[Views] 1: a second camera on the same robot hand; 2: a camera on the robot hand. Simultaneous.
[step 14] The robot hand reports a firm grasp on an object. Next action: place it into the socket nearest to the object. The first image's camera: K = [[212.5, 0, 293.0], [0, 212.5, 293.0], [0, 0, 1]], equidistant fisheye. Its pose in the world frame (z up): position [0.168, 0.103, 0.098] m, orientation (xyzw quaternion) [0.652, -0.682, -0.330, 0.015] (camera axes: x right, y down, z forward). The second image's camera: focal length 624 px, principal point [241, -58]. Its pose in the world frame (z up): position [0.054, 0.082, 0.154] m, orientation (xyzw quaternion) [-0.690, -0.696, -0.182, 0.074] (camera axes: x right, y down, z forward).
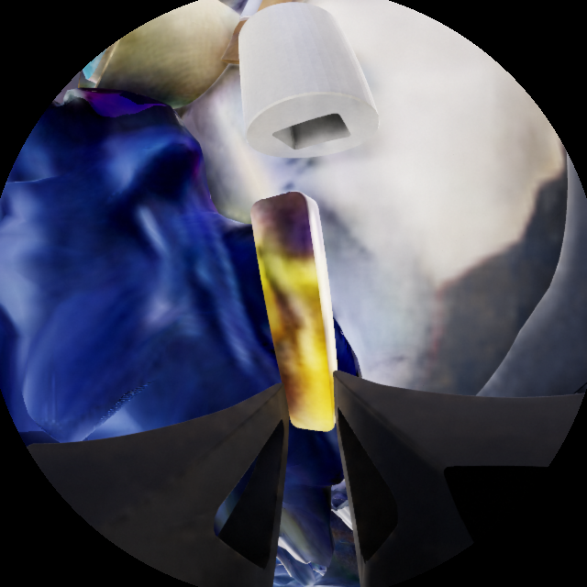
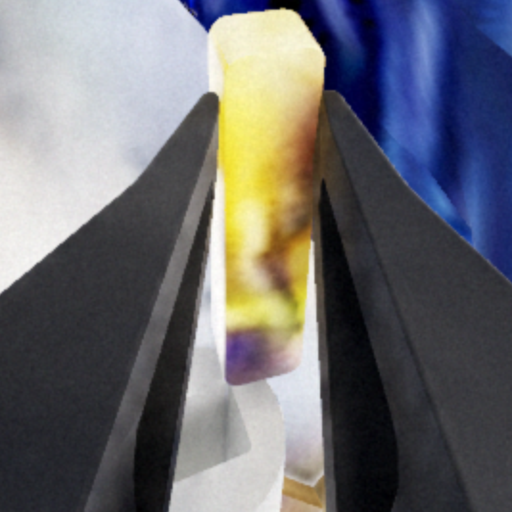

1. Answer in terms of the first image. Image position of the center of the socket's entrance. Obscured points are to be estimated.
[313, 133]

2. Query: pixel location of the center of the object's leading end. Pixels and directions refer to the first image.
[283, 198]

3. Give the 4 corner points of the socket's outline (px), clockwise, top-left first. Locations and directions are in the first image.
[269, 134], [338, 112], [351, 136], [295, 150]

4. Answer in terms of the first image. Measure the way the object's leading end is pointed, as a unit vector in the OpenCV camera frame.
[-0.15, -0.97, -0.21]

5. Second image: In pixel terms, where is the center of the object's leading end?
[255, 351]

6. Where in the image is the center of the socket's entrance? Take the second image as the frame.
[200, 430]

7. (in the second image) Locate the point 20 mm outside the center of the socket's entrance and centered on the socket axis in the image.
[201, 372]

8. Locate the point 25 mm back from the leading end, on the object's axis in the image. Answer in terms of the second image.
[258, 274]

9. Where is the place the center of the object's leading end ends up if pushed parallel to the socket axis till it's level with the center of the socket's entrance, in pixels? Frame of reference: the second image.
[252, 402]

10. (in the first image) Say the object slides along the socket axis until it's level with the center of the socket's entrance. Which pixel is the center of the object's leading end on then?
[276, 147]

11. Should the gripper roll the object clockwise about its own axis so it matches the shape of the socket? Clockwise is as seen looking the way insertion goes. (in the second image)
no

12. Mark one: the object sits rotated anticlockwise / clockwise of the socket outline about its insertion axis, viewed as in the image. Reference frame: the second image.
clockwise

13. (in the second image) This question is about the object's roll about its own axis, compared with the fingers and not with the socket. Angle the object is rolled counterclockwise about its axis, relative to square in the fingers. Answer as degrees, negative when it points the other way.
17.5

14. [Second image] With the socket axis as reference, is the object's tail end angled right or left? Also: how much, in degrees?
1.2° left

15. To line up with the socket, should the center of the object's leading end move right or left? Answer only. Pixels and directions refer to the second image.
left

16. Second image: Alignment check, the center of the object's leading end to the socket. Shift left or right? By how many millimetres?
11.9 mm left

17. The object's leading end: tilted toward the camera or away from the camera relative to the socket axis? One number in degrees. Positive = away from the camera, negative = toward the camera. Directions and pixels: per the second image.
1.2

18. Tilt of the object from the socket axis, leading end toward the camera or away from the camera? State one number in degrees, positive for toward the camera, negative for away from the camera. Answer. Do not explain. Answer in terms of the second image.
-1.2

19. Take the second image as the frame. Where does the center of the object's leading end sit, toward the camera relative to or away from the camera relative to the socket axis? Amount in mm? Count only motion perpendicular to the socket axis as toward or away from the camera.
6.4 mm away

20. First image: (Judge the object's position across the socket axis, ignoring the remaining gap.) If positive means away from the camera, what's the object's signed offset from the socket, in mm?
+6.6 mm

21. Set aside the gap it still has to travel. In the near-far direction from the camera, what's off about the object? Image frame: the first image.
It's too far from the camera.
